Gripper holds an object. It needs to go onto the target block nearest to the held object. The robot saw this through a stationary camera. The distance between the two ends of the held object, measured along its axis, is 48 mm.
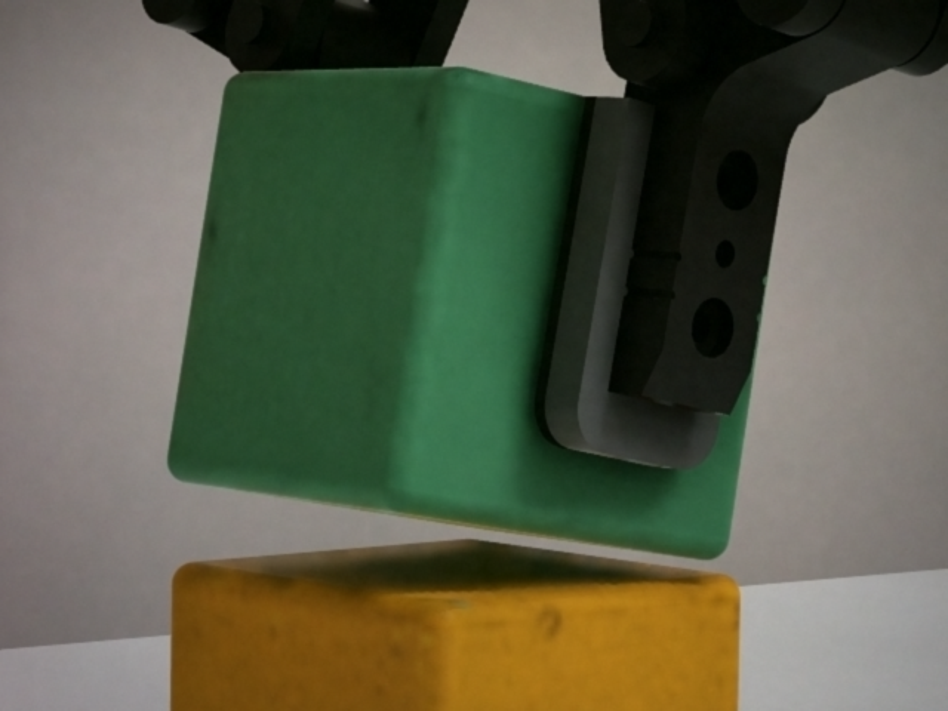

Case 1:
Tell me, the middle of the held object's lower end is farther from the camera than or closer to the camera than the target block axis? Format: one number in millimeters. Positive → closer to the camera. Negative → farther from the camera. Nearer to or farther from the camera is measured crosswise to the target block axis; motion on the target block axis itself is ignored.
1.4
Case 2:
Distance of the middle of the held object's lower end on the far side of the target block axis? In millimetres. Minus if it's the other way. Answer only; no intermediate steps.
-1.4
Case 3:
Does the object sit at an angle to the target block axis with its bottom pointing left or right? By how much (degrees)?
Left, 8 degrees
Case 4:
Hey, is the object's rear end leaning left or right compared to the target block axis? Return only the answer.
Right
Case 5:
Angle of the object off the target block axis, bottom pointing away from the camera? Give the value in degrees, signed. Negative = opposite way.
-7
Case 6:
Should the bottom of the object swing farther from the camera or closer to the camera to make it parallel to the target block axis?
Farther
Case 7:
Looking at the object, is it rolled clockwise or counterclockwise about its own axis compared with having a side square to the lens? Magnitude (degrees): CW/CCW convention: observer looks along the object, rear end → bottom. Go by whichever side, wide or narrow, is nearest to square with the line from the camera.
Counterclockwise, 36 degrees
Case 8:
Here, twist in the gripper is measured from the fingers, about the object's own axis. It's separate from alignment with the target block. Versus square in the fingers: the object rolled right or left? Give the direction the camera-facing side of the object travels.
Left
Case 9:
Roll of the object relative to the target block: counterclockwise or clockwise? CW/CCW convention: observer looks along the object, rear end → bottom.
Clockwise
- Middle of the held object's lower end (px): x=441, y=521
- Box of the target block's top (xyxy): [166, 535, 746, 604]
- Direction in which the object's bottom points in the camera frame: [-0.15, 0.99, -0.05]
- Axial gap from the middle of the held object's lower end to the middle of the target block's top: 5.4 mm
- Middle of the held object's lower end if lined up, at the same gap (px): x=456, y=520
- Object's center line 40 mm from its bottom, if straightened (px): x=447, y=167
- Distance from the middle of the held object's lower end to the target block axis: 2.2 mm
